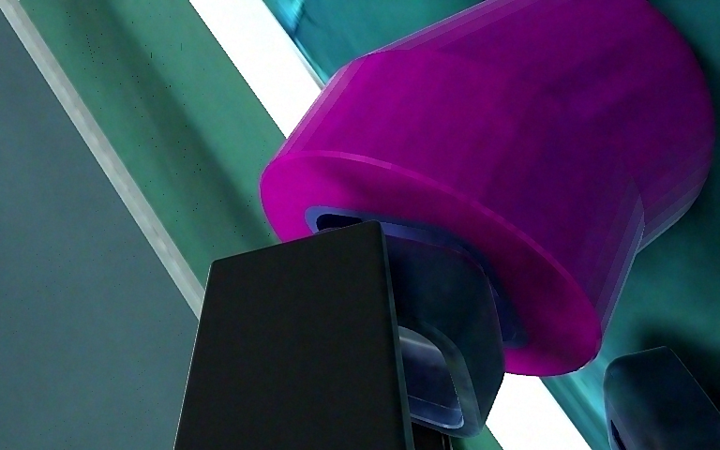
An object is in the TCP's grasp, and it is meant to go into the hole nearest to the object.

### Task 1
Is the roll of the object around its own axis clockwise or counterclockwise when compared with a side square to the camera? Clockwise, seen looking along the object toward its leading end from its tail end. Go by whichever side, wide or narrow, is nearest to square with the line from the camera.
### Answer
Counterclockwise
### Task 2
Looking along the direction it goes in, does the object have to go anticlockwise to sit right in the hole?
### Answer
Yes
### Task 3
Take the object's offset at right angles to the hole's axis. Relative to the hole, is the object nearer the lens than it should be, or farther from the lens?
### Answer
Nearer
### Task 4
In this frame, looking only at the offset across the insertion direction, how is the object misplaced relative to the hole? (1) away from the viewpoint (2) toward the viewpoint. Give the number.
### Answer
2
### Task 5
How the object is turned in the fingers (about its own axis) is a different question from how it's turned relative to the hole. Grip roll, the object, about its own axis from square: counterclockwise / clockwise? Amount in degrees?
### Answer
0°
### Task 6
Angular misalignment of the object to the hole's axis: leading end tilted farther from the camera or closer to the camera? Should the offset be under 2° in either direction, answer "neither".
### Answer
Farther
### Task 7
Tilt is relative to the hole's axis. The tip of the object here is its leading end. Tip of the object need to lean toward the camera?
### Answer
Yes
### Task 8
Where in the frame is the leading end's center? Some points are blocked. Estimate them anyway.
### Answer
[417, 287]
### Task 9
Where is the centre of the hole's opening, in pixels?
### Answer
[414, 279]
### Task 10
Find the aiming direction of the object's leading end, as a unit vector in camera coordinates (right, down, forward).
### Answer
[0.46, -0.70, 0.55]
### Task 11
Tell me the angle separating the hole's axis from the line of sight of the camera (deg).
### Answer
67
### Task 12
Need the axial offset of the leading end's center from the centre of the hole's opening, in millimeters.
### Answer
4.9
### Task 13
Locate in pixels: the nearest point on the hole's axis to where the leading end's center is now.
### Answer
[402, 302]
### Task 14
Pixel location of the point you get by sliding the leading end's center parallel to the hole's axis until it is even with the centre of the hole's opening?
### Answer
[430, 263]
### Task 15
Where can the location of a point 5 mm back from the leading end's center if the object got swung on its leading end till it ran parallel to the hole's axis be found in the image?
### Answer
[403, 313]
